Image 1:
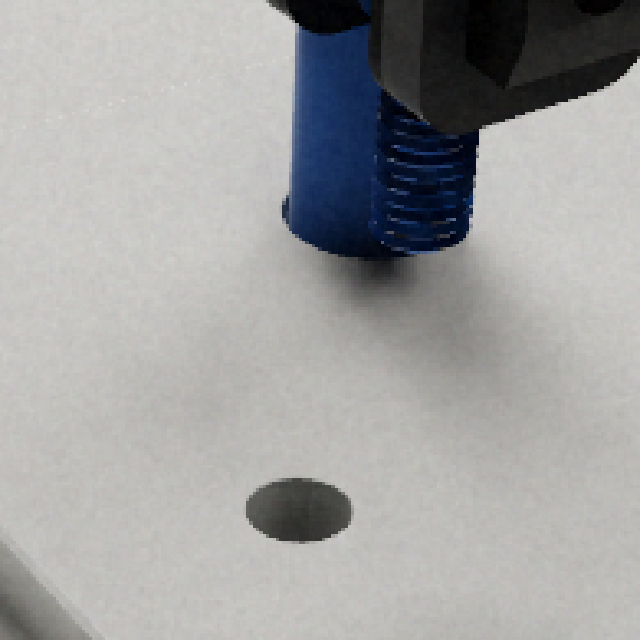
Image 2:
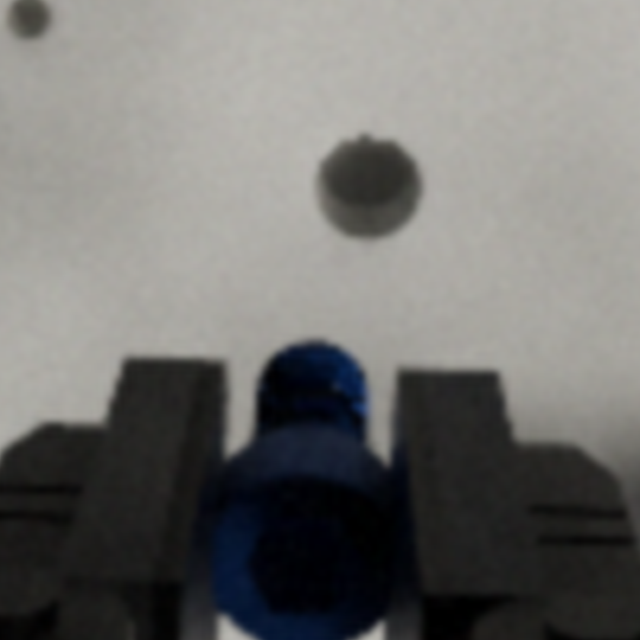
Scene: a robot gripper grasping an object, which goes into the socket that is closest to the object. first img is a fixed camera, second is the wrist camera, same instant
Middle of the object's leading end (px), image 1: [419, 229]
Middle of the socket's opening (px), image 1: [299, 509]
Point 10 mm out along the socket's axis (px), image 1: [303, 410]
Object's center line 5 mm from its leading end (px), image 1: [424, 175]
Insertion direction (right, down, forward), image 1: [-0.08, 0.88, 0.48]
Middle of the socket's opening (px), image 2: [367, 188]
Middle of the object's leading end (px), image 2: [312, 390]
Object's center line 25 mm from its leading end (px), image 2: [305, 543]
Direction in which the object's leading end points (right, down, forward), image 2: [0.04, -0.29, 0.96]
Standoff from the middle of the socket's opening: 0.0272 m
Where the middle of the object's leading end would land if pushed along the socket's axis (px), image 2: [315, 271]
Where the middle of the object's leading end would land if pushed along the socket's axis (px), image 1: [401, 506]
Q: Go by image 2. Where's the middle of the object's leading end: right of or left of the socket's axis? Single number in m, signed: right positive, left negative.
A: -0.0045
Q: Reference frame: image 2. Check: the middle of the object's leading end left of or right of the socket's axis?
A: Left
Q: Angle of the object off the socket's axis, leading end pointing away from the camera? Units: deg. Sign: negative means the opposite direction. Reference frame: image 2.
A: -1
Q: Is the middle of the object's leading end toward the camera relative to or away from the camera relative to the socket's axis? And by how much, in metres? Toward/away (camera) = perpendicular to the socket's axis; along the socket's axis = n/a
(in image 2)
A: Away, 0.0074 m
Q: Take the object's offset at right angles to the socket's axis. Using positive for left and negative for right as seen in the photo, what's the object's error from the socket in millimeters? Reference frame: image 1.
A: -8.6 mm
